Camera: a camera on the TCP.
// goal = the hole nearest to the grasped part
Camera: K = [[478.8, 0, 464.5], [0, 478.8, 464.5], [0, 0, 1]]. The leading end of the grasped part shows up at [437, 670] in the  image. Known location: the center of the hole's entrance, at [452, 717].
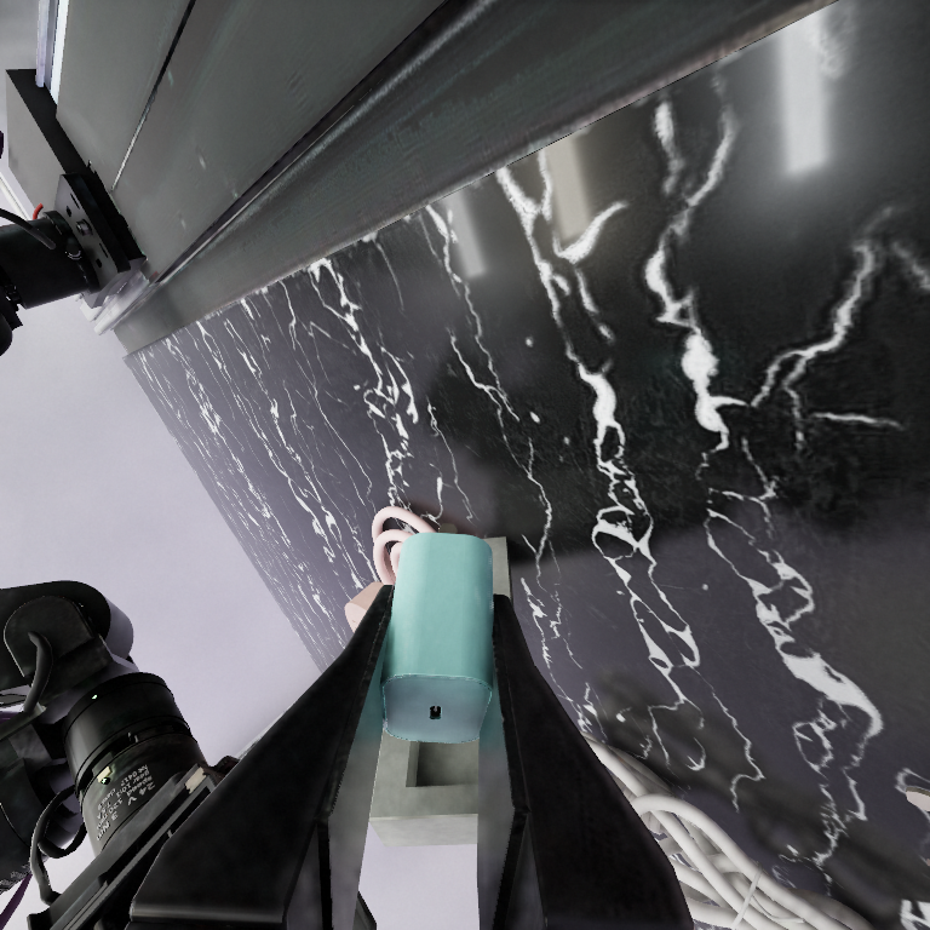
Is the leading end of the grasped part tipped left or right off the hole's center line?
Left
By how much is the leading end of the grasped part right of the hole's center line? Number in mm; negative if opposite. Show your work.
Leading end at [437, 670], hole at [452, 717]
Gap along the axis ≈ 28.9 mm
Pushed straight in, it lands at [452, 717]
Its miss has a component of 0.1 px right
Scale that way ≈ 2.91 px/mm
Offset = 0.1 / 2.91 = 0.0 mm
So: 0.0
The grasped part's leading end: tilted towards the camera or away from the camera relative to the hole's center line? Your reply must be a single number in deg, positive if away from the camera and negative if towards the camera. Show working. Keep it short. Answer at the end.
Leading end at [437, 670]
30 mm back along its center line: [442, 620]
If it were straight, that would be at [419, 608]
The difference has a component of 16.5 px towards the camera
At about 2.85 px/mm, that's 16.5 / 2.85 = 5.8 mm
Its back end leans asin(5.8 / 30) = 11° that way, so its leading end points away from the camera
So: 11
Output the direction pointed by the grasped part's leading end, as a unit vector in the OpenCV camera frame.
[-0.08, 0.74, 0.67]
